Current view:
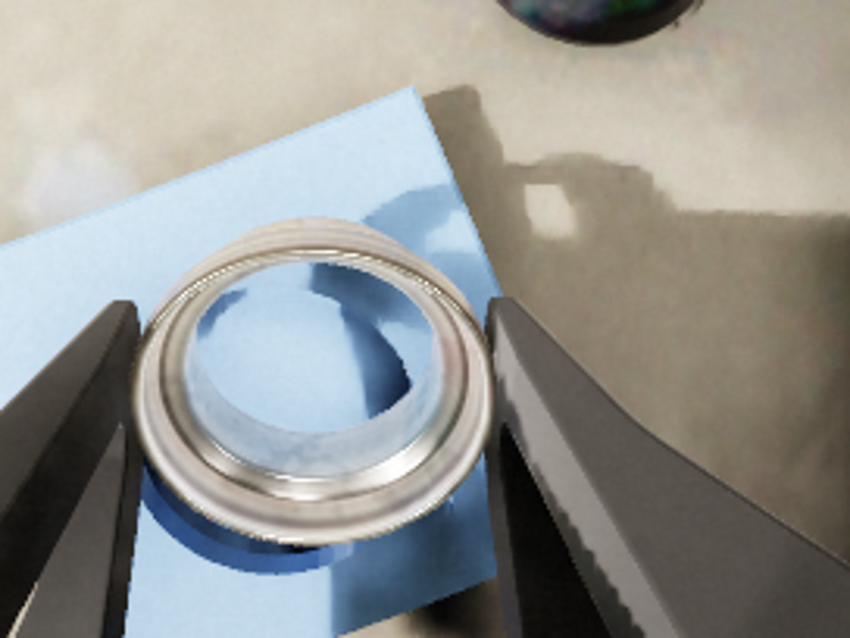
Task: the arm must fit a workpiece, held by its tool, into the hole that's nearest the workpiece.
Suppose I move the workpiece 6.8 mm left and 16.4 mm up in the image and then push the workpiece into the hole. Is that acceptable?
Not yet. That move goes the wrong way. Tilt the workpiece's rear end 26° up in the image, pivoting on its leading end. Move the workpiece 6.8 mm left and 16.4 mm down in the image. Then guide it straight in.
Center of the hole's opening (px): (270, 434)
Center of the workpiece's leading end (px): (314, 335)
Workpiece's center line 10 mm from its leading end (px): (313, 377)
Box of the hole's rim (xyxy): [122, 287, 421, 574]
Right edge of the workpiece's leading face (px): (446, 332)
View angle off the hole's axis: 11°
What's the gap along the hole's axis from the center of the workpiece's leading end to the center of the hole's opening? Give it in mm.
Hard to tell when looking along the axis: probably 7 to 23 mm. A look from the side would help.
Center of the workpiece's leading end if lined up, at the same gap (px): (261, 459)
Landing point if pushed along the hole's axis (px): (316, 326)
